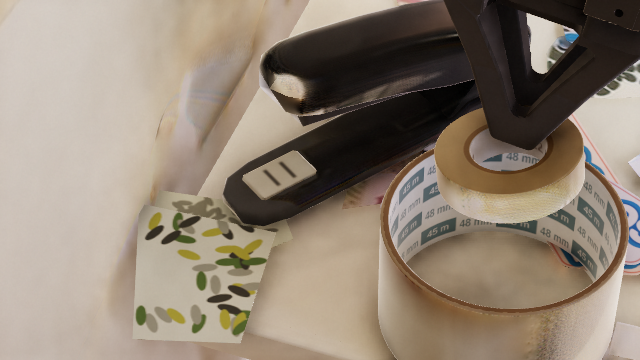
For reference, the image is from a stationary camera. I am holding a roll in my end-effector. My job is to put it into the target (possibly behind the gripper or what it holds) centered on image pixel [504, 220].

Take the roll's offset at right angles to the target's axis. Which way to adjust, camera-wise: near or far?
Near.

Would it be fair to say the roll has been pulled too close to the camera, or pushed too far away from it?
pushed

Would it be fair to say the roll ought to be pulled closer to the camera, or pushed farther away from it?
pulled

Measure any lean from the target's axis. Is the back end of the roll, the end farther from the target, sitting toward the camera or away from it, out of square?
Away from it

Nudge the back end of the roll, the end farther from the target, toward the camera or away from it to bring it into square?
Toward the camera

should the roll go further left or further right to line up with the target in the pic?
further left

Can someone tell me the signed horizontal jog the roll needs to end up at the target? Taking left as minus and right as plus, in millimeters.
-0.7 mm

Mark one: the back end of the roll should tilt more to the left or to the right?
right

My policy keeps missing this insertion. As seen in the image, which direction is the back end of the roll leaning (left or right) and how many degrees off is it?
Left, 8 degrees

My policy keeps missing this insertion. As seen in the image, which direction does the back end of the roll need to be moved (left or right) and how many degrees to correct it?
Right, 8 degrees
